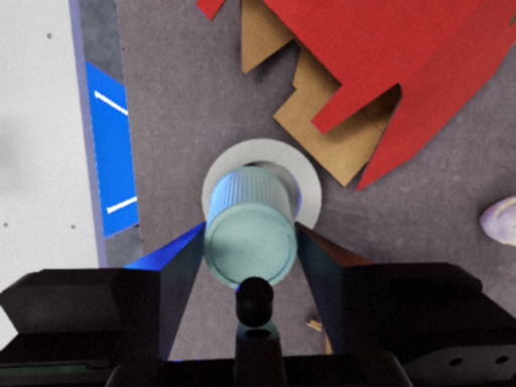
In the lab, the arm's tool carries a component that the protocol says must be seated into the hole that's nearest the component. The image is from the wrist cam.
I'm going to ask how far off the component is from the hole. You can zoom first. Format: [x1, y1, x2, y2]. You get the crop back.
[170, 100, 340, 270]
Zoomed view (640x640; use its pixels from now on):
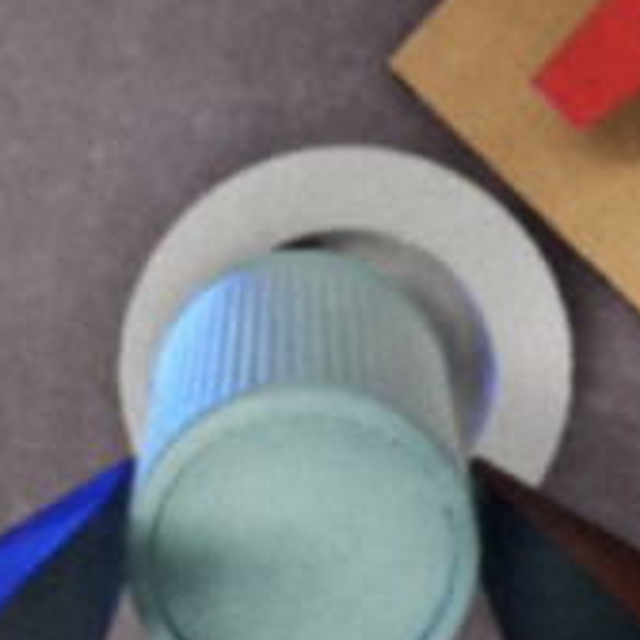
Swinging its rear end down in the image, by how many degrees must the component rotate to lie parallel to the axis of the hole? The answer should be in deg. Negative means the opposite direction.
-3.7
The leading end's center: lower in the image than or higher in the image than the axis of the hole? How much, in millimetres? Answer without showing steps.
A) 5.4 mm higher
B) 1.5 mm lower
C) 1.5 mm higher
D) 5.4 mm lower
D
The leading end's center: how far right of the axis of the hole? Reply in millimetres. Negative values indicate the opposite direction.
-13.8
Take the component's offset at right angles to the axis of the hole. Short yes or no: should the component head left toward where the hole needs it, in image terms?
No
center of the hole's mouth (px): [348, 376]
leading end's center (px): [301, 397]
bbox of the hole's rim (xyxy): [199, 227, 495, 519]
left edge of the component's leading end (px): [151, 399]
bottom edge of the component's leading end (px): [301, 536]
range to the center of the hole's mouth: 22.7 cm
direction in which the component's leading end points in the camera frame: [-0.04, -0.18, 0.98]
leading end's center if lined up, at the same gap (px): [349, 379]
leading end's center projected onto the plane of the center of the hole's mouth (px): [301, 394]
